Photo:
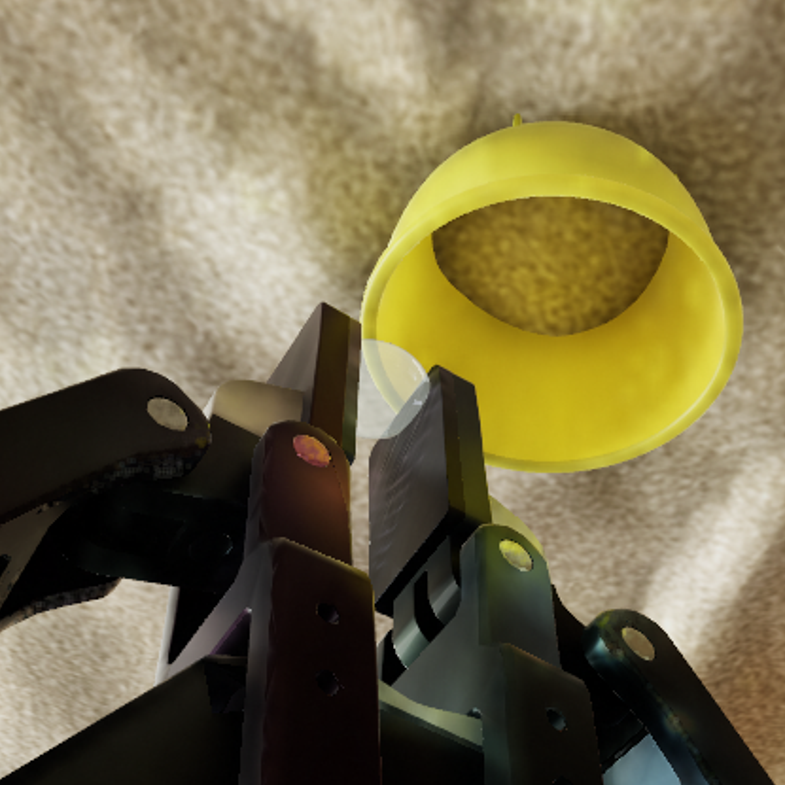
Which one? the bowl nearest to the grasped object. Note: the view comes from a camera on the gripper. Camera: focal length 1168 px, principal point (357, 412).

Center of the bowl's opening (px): (546, 344)
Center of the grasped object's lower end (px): (372, 377)
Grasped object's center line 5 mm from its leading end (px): (369, 398)
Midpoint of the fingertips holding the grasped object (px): (366, 385)
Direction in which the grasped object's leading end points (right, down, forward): [0.12, -0.67, 0.73]
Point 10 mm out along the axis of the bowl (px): (546, 387)
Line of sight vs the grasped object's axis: 41°
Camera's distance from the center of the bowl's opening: 18.7 cm
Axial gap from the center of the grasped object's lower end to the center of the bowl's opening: 5.2 mm
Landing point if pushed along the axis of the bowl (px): (376, 356)
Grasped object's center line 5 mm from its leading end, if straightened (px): (369, 398)
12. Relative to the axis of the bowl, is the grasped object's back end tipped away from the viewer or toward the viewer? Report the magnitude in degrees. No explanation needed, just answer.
Toward, 1°
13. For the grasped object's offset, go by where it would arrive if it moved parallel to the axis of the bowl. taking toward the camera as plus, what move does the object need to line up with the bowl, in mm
+5.4 mm
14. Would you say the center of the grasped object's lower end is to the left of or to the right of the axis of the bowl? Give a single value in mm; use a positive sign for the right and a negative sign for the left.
-26.8
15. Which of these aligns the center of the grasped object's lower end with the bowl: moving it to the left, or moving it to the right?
Right
